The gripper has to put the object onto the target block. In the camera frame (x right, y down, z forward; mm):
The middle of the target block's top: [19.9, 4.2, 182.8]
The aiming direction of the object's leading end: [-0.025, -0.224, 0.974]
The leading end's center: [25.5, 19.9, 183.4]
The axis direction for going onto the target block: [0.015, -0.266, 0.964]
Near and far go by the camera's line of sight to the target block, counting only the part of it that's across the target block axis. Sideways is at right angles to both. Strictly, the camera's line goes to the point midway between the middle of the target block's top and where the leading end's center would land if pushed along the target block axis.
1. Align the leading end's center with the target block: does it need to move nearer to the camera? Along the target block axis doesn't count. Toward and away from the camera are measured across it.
yes
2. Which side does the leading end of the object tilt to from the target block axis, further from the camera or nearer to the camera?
further
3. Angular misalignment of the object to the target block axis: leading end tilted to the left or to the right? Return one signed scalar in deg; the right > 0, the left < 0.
-3
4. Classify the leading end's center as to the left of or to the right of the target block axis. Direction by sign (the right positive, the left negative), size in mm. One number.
0.5
